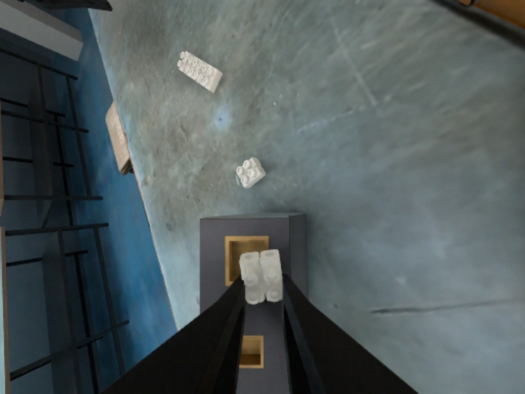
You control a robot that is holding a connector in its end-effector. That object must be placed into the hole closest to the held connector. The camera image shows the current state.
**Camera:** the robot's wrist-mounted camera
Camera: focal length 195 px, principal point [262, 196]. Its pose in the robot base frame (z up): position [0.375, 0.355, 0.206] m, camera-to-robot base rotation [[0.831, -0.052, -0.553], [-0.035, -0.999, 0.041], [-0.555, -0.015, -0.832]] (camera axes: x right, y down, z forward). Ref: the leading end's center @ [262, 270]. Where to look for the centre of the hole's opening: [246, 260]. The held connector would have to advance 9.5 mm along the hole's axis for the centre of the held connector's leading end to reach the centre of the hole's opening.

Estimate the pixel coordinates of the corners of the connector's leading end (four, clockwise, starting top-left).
[241, 253], [278, 248], [283, 286], [248, 290]
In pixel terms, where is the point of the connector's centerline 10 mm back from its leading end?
[262, 281]
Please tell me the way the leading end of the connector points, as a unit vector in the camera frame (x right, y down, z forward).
[0.02, -0.22, 0.98]
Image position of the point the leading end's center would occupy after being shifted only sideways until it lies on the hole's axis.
[245, 265]
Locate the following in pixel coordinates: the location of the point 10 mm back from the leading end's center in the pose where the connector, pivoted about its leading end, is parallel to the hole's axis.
[262, 276]
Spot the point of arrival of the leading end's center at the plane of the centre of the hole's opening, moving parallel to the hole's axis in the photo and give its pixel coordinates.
[263, 264]
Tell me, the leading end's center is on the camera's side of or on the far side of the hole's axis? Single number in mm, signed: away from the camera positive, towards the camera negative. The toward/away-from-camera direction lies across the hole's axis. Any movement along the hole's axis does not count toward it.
0
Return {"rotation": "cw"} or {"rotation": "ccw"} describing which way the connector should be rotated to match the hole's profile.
{"rotation": "cw"}
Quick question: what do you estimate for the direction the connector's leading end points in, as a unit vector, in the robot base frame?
[-0.51, 0.26, -0.82]
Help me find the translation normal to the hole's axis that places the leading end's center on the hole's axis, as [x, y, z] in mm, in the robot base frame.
[-8.5, 2.8, 5.3]
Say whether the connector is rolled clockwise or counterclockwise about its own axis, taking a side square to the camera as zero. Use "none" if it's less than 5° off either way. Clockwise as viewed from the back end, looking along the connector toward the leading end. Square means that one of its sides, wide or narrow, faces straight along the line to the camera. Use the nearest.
counterclockwise
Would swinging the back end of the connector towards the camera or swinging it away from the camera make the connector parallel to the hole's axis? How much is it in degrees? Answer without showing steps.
14° towards
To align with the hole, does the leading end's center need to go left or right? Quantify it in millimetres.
10 mm left
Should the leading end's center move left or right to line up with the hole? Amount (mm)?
10 mm left
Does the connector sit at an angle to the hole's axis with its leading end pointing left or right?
left
